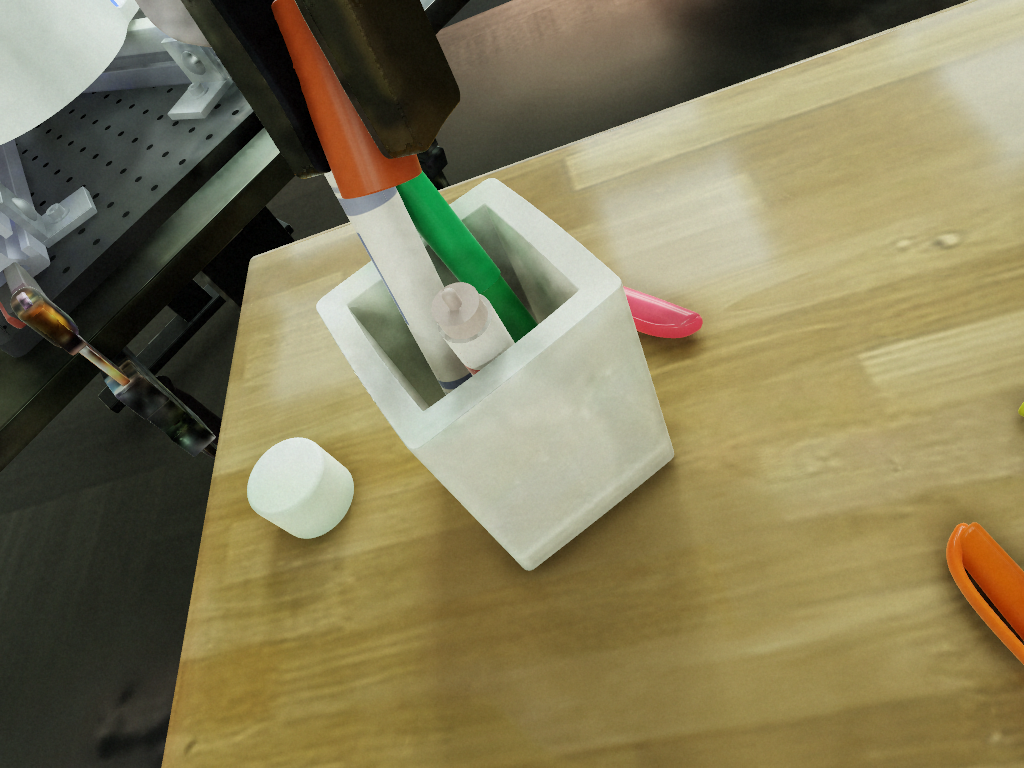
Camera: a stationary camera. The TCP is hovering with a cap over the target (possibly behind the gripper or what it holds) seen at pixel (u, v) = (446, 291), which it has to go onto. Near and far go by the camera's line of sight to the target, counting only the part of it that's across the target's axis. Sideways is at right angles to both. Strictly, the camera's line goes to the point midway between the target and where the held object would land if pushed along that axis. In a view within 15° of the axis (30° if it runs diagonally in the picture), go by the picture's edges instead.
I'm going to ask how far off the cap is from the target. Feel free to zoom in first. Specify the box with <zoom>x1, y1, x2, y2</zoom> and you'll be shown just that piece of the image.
<zoom>280, 60, 550, 330</zoom>
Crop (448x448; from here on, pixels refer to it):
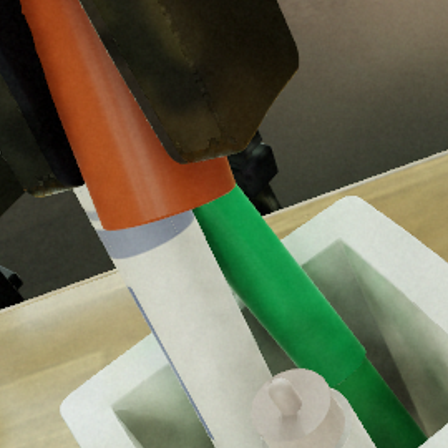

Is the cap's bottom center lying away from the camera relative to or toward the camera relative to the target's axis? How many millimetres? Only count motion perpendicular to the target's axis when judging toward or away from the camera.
0 mm

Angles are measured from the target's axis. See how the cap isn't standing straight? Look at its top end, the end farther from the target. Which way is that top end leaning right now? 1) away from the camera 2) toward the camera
1

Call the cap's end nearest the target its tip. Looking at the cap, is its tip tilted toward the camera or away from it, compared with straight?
toward

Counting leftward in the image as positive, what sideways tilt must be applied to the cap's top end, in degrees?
12°

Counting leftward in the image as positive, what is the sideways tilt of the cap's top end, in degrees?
-12°

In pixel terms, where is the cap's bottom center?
(170, 207)

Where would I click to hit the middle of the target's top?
(276, 383)

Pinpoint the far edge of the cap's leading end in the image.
(159, 202)

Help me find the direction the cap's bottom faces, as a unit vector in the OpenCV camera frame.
[0.27, 0.86, 0.44]

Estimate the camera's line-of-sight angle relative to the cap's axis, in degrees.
83

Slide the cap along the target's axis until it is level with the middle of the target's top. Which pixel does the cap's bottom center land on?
(279, 383)

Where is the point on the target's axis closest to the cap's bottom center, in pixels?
(166, 207)

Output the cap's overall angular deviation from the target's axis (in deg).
28
